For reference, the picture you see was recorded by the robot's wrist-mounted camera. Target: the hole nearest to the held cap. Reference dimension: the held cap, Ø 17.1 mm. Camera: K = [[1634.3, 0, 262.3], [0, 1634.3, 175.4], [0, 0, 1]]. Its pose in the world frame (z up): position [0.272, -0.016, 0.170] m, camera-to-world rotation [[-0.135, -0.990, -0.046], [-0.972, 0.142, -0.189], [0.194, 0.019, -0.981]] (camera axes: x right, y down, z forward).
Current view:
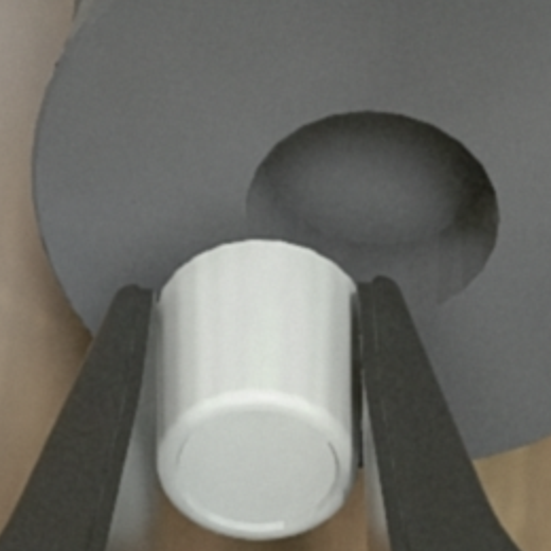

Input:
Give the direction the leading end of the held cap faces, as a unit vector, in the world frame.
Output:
[0.52, -0.25, -0.82]
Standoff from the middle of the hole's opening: 2.0 mm
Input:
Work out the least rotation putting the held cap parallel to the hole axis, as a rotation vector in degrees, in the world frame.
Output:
[-4, 0, -3]
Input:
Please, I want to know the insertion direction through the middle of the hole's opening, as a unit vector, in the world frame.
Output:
[0.50, -0.33, -0.80]
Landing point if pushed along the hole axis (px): x=263, y=306
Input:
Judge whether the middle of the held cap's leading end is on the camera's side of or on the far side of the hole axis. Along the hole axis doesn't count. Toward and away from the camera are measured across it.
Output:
Far side
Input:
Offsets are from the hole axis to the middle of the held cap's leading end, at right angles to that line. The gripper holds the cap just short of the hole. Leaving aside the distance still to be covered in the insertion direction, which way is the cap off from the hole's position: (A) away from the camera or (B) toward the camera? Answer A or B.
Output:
A
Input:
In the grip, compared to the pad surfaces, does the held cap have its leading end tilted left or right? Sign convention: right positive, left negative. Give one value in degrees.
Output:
0.1
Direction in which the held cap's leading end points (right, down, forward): [0.01, -0.56, 0.83]
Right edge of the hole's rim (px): x=498, y=235
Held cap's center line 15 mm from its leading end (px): x=257, y=451
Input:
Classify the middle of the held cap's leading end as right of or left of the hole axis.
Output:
Left
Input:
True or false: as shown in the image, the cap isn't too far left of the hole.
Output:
False
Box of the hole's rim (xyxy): [245, 110, 499, 318]
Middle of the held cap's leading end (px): x=261, y=321
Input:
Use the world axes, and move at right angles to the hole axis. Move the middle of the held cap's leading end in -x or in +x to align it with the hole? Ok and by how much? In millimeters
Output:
+x, 6.4 mm
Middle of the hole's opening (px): x=371, y=219
